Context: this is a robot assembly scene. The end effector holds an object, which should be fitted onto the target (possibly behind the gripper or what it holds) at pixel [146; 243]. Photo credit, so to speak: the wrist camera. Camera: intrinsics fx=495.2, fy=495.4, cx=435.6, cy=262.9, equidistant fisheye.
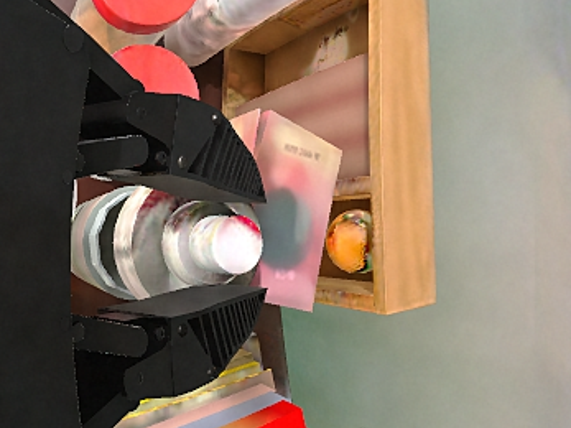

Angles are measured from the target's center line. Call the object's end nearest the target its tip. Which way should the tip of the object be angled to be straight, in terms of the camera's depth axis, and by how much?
Away from the camera, 2°
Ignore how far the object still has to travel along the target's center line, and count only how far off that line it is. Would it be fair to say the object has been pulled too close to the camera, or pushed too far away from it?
pushed
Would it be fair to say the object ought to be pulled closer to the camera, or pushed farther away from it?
pulled
